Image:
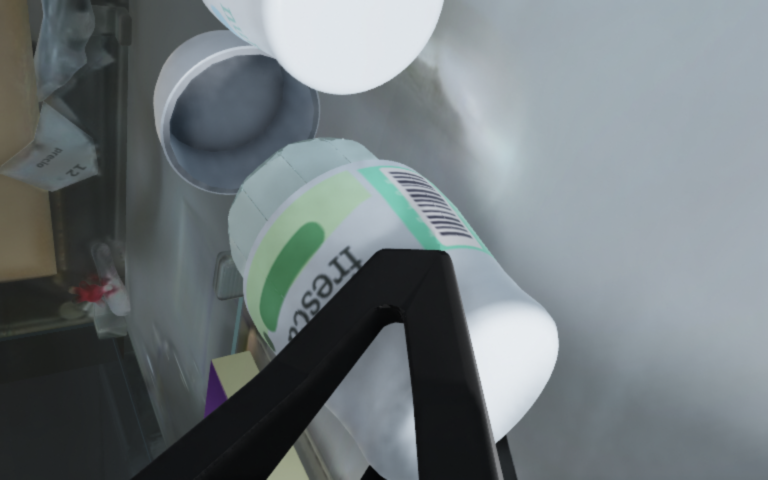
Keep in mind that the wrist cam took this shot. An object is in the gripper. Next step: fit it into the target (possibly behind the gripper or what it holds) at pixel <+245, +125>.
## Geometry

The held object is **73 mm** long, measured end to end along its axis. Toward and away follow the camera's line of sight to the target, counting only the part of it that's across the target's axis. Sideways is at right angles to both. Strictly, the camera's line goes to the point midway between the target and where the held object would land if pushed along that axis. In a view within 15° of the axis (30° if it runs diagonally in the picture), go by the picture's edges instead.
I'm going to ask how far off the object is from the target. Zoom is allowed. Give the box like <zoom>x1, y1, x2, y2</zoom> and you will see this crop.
<zoom>70, 0, 500, 430</zoom>
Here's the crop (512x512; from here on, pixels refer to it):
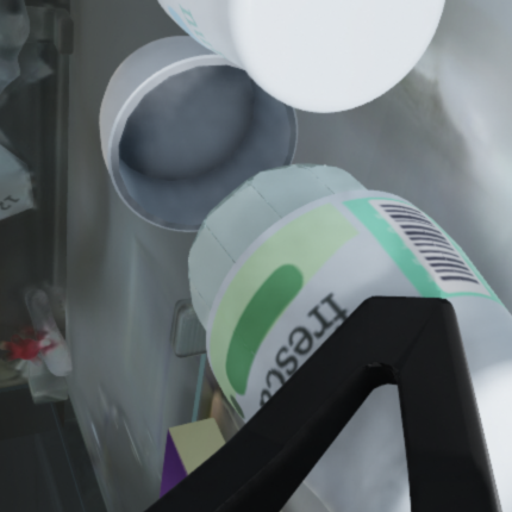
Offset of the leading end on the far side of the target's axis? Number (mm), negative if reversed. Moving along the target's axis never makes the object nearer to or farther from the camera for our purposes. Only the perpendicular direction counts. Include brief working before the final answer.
Leading end at [283, 253], target at [208, 149]
Gap along the axis ≈ 52.5 mm
Pushed straight in, it lands at [204, 143]
Its miss has a component of 7.7 px to the near side
Scale that way ≈ 3.17 px/mm
Offset = 7.7 / 3.17 = 2.4 mm
Answer: -2.4
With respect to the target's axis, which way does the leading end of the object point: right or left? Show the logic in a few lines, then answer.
Leading end at [283, 253]
20 mm back along its center line: [326, 302]
If it were straight, that would be at [322, 307]
The difference has a component of 5.9 px right
At about 4.81 px/mm, that's 5.9 / 4.81 = 1.2 mm
Its rear end leans asin(1.2 / 20) = 3° that way, so its leading end points left
Answer: Left
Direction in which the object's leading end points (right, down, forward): [-0.53, -0.55, 0.65]
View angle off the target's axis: 35 degrees
